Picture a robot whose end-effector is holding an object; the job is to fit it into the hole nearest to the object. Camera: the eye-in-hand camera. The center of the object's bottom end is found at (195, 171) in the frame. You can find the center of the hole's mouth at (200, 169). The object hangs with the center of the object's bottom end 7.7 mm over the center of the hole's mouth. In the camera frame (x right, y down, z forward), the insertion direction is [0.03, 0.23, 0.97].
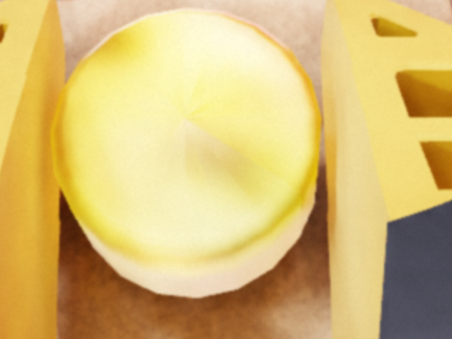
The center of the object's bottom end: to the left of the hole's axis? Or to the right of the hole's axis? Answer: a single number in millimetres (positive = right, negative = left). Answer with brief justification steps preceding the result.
Leading end at (195, 171), hole at (200, 169)
Gap along the axis ≈ 7.7 mm
Pushed straight in, it lands at (200, 170)
Its miss has a component of 0.6 px left
Scale that way ≈ 7.32 px/mm
Offset = 0.6 / 7.32 = 0.1 mm
Final answer: -0.1

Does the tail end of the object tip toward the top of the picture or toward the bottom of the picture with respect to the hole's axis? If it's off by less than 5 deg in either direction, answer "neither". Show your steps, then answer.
Leading end at (195, 171)
10 mm back along its center line: (189, 141)
If it were straight, that would be at (188, 172)
The difference has a component of 30.8 px toward the top of the picture
At about 8.7 px/mm, that's 30.8 / 8.7 = 3.5 mm
Its tail end leans asin(3.5 / 10) = 20° that way, so its leading end points toward the bottom of the picture
Final answer: up
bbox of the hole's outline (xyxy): [83, 52, 318, 293]
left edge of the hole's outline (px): (83, 169)
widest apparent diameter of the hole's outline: 242 px
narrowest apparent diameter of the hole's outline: 231 px
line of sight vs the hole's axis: 4 deg
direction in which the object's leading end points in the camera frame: [0.03, 0.56, 0.83]
